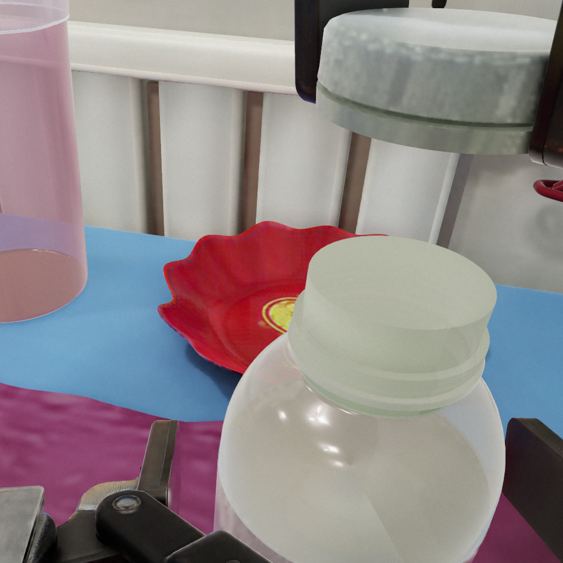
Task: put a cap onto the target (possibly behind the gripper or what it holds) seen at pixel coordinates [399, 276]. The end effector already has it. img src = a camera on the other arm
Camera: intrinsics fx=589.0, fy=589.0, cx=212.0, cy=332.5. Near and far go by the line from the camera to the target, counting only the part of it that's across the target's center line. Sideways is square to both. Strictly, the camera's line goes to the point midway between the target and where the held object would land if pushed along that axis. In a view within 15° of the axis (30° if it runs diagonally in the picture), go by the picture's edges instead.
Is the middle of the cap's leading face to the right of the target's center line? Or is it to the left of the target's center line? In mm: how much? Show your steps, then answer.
Leading end at (442, 111), target at (399, 276)
Gap along the axis ≈ 31.8 mm
Pushed straight on, it lands at (401, 286)
Its miss has a component of 3.7 px right
Scale that way ≈ 5.48 px/mm
Offset = 3.7 / 5.48 = 0.7 mm
Answer: 0.7 mm right

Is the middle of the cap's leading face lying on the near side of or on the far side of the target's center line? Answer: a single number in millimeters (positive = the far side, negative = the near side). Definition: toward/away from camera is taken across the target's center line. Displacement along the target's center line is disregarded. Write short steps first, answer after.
Leading end at (442, 111), target at (399, 276)
Gap along the axis ≈ 31.8 mm
Pushed straight on, it lands at (401, 286)
Its miss has a component of 9.0 px to the near side
Scale that way ≈ 2.58 px/mm
Offset = 9.0 / 2.58 = 3.5 mm
Answer: -3.5

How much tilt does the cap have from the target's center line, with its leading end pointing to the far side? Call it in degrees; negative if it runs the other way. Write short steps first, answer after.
Leading end at (442, 111)
10 mm back along its center line: (459, 40)
If it were straight, that would be at (458, 40)
The difference has a component of 0.0 px to the near side
At about 1.18 px/mm, that's 0.0 / 1.18 = 0.0 mm
Its tail end leans asin(0.0 / 10) = 0° that way
Answer: 0
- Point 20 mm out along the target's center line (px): (422, 176)
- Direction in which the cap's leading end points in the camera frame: [-0.02, 0.81, 0.59]
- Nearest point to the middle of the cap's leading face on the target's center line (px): (439, 105)
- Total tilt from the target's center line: 0°
